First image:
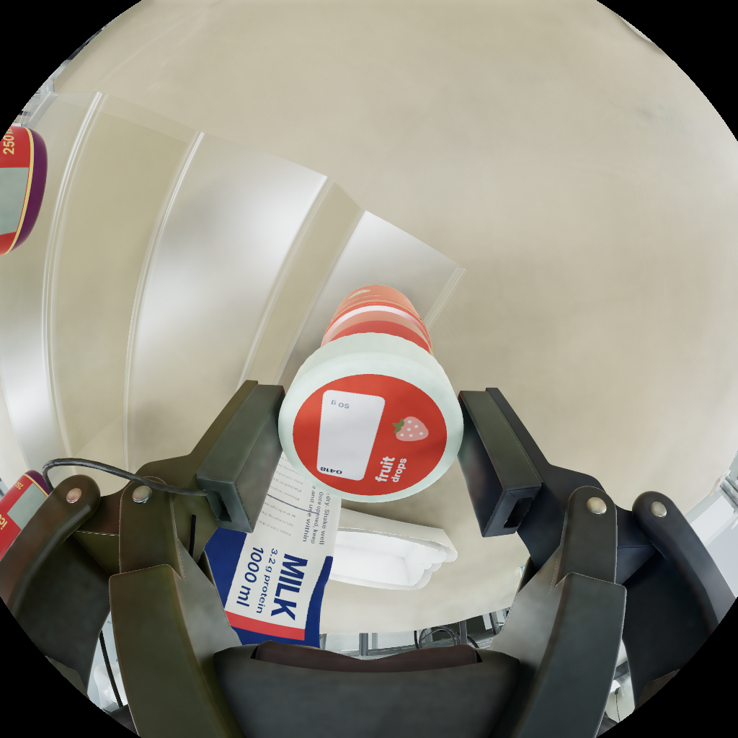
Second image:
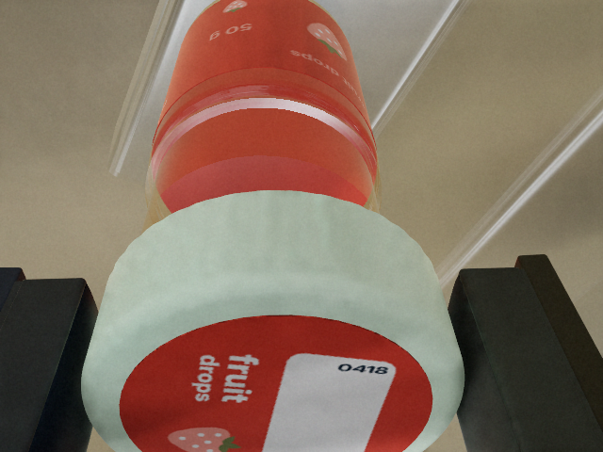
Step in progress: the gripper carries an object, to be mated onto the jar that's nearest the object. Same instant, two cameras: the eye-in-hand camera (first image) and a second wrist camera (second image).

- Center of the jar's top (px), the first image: (377, 380)
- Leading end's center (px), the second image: (275, 320)
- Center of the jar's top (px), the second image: (264, 258)

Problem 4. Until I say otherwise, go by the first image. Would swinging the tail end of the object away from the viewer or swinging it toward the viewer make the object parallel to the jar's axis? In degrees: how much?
0°
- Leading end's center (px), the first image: (371, 411)
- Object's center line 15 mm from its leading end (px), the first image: (370, 438)
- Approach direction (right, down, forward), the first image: [0.00, -0.41, 0.91]

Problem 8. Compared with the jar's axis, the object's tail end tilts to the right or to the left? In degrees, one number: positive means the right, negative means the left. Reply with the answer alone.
-1
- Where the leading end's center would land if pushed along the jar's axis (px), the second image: (275, 247)

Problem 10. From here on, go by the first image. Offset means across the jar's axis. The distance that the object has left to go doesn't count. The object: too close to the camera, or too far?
Too far
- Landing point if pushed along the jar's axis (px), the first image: (371, 386)
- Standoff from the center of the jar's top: 18.1 mm
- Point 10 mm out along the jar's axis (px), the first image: (377, 392)

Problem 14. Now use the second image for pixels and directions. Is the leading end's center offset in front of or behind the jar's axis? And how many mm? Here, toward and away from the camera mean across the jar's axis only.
In front, 2.7 mm

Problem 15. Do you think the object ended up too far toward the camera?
Yes
